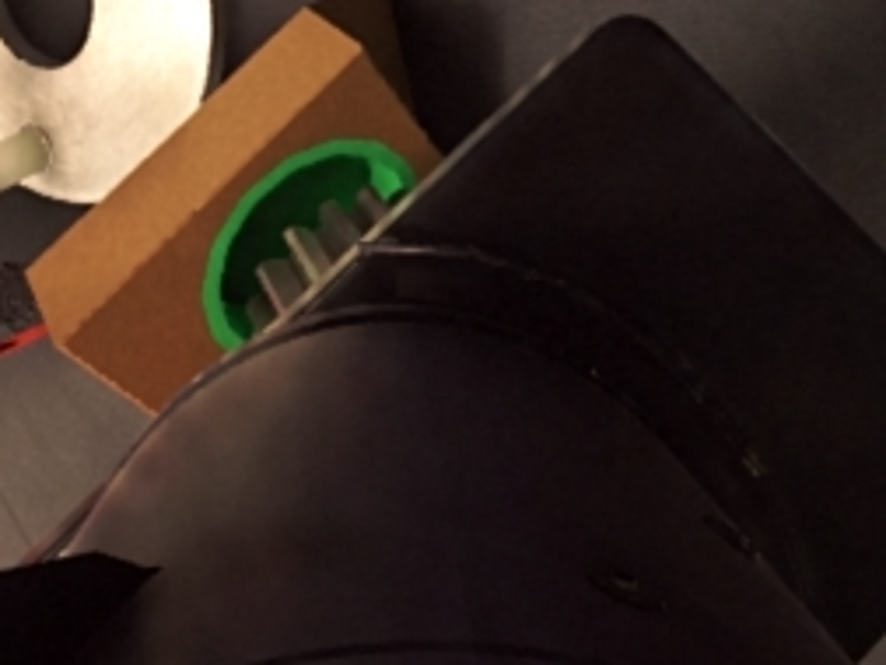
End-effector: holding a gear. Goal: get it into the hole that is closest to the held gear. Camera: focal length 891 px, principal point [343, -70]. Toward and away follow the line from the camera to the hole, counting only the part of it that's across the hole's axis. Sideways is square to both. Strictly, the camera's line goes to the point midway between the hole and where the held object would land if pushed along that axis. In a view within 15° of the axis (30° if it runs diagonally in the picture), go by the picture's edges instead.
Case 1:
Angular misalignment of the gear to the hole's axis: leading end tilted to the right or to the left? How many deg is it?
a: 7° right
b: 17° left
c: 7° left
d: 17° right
a
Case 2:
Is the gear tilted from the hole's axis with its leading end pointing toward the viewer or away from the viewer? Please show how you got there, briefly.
If it were straight, the gear would be seen about 49° from end-on
It's seen about 52° from end-on
Its rear end leans 52 - 49 = 3° away from the viewer, so its leading end points toward the viewer
Final answer: Toward
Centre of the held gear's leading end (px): [347, 274]
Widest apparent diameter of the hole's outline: 226 px
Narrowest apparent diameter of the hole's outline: 154 px
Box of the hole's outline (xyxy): [220, 155, 409, 352]
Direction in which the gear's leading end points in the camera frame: [-0.44, -0.38, 0.81]
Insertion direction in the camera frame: [-0.52, -0.26, 0.81]
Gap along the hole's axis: 7.0 mm
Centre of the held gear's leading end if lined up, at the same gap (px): [338, 274]
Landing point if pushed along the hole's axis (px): [329, 254]
